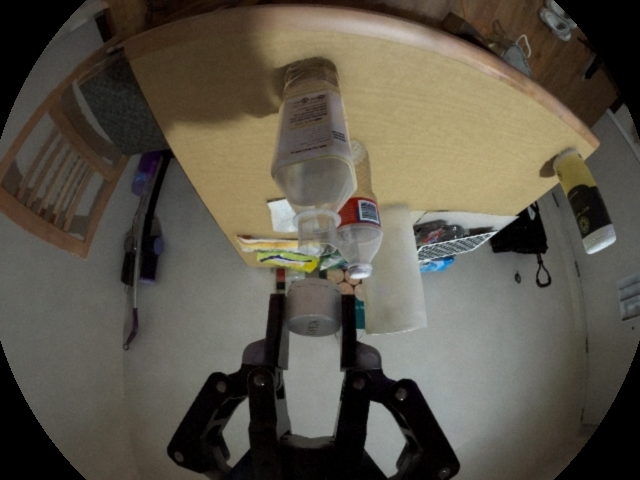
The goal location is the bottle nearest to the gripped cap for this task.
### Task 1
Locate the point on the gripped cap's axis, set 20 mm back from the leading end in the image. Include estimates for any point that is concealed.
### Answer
(313, 326)
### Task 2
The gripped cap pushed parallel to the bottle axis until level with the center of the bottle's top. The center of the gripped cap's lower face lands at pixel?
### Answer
(313, 243)
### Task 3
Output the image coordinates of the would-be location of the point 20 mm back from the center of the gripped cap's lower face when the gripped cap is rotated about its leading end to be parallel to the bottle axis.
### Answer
(315, 328)
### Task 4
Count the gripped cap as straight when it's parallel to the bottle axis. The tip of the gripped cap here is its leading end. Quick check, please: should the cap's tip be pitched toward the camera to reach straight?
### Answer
Yes
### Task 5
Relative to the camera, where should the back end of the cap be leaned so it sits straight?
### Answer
Away from the camera
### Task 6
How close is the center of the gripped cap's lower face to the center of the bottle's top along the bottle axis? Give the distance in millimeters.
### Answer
29.6 mm
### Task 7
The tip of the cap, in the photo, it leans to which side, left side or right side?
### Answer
right
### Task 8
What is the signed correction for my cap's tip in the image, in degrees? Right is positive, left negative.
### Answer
-4°
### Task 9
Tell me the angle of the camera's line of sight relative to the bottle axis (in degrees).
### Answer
70°
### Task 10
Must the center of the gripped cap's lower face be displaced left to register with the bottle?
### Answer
no
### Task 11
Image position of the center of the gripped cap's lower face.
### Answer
(314, 293)
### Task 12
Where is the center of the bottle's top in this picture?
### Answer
(317, 249)
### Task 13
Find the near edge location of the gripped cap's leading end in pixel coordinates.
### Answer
(315, 277)
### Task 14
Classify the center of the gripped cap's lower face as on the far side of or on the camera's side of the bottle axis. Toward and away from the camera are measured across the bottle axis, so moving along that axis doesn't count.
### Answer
camera's side
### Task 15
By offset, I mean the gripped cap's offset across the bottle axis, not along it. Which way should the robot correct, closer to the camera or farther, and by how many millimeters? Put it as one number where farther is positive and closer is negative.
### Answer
+10.3 mm
